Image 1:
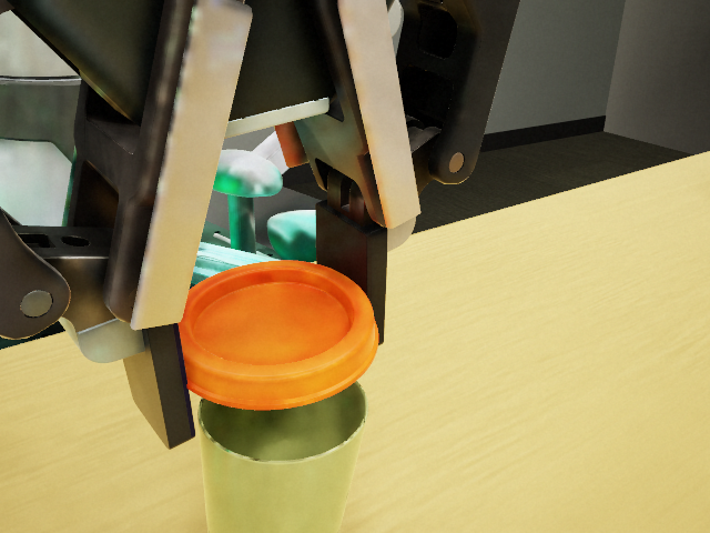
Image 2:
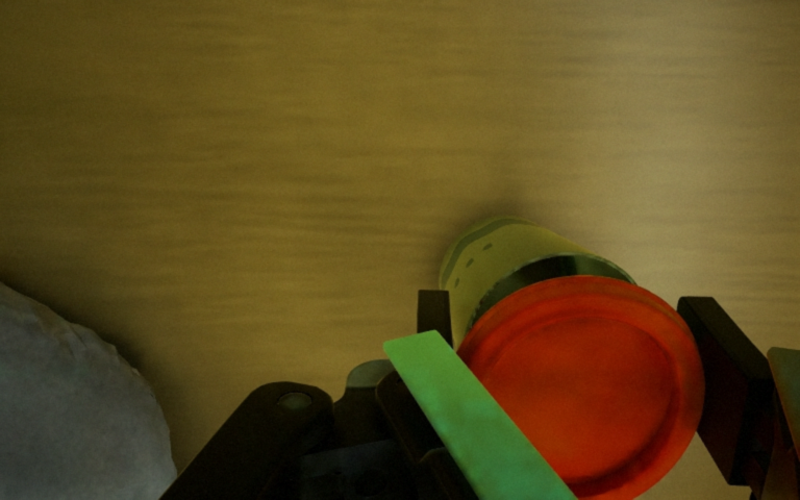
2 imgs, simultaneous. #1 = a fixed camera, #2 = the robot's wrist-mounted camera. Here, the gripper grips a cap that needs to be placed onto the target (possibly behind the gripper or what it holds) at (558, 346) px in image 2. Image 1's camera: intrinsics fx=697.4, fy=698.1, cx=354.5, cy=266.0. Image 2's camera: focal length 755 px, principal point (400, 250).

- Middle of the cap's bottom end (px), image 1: (275, 337)
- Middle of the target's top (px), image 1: (284, 403)
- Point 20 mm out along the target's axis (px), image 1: (282, 336)
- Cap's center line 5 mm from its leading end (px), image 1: (273, 320)
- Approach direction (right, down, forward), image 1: [-0.02, 0.91, 0.41]
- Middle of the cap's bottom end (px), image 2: (572, 393)
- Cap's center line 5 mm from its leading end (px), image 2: (577, 405)
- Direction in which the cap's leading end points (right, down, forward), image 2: [0.00, -0.32, 0.95]
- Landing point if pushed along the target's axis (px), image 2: (545, 351)
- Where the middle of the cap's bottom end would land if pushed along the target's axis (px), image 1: (277, 409)
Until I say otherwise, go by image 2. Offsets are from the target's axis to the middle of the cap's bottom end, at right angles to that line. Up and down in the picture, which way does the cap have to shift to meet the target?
Up
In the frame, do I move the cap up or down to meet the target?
up
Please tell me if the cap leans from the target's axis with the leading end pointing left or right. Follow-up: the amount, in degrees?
Right, 4 degrees
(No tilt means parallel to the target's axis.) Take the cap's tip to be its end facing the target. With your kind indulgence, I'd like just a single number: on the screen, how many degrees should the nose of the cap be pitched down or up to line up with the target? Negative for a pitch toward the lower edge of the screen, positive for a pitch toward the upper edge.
-4°
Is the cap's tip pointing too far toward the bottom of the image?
No
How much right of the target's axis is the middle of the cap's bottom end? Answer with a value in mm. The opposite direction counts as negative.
-3.1
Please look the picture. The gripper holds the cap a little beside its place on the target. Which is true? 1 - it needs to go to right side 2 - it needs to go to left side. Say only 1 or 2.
1
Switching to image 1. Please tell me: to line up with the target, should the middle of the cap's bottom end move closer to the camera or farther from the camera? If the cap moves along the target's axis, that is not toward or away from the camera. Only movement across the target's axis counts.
Farther
